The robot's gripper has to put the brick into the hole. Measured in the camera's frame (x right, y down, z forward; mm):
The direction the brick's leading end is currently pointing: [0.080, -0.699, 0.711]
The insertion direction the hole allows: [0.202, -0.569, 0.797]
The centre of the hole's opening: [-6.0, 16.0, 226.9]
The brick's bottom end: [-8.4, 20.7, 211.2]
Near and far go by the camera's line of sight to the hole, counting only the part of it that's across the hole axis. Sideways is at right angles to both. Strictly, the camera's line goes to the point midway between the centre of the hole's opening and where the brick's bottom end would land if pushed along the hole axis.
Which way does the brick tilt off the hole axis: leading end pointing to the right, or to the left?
left
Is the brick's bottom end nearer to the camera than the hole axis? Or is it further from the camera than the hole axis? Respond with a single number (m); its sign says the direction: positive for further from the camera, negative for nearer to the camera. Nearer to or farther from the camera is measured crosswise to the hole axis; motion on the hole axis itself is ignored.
-0.0053
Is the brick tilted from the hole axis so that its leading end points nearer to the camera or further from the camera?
nearer
